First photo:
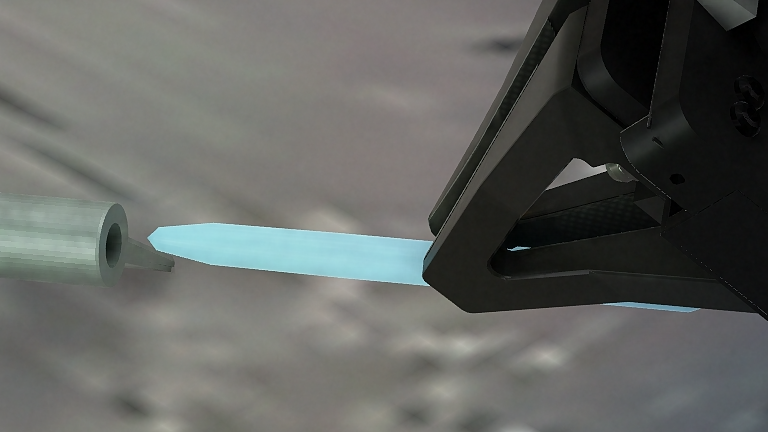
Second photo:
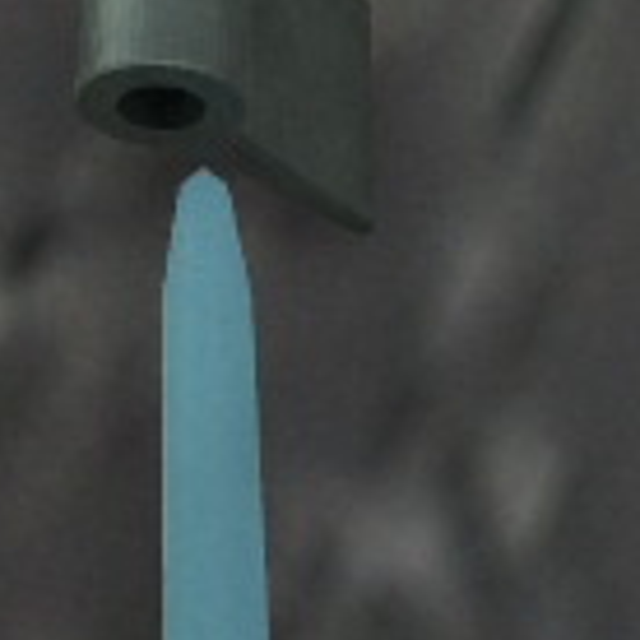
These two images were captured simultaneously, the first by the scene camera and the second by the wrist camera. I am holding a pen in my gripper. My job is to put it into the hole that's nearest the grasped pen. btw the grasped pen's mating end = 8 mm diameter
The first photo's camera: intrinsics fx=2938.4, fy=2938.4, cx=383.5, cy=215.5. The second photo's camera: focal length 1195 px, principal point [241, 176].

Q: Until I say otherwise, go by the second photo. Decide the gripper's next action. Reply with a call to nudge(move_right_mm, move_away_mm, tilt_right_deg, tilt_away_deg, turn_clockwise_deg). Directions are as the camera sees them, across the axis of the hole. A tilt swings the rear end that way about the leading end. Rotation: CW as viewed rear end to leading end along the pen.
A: nudge(-4.2, -1.3, -4, -4, 0)
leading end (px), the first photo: [147, 237]
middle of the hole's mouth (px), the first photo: [113, 245]
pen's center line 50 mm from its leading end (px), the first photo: [401, 261]
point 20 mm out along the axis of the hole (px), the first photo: [212, 254]
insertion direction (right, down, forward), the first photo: [-0.96, -0.08, 0.26]
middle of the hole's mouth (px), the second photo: [161, 108]
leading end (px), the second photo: [202, 166]
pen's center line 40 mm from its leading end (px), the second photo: [214, 615]
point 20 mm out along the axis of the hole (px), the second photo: [150, 307]
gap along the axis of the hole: 0.005 m
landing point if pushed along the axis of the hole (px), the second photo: [204, 117]
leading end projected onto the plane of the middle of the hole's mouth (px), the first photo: [121, 235]

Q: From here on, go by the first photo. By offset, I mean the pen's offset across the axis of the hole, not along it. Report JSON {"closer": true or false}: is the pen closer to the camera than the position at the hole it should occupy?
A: {"closer": false}
